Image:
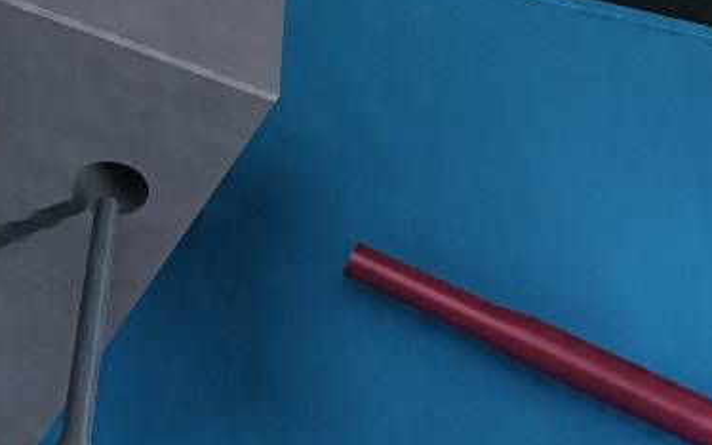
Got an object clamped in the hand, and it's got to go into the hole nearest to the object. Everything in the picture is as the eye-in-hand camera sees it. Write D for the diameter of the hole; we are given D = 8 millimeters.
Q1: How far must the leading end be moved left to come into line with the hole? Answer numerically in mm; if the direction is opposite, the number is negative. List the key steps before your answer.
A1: Leading end at x=107, y=204, hole at x=110, y=189
Gap along the axis ≈ 1.9 mm
Pushed straight in, it lands at x=109, y=190
Its miss has a component of 0.8 px left
Scale that way ≈ 9.8 px/mm
Offset = 0.8 / 9.8 = 0.1 mm
Final answer: -0.1

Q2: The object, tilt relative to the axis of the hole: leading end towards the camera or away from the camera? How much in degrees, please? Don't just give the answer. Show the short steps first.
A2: If it were straight, the object would be seen about 47° from end-on
It's seen about 52° from end-on
Its back end leans 52 - 47 = 5° away from the camera, so its leading end points towards the camera
Final answer: 5 deg towards

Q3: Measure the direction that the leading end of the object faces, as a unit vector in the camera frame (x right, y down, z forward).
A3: [0.13, -0.83, 0.54]

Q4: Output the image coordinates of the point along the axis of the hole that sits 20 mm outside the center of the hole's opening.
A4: x=89, y=341

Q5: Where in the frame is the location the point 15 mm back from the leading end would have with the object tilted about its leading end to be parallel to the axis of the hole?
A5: x=91, y=318

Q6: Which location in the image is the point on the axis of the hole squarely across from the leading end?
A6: x=108, y=202

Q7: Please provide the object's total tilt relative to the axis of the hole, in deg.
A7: 4
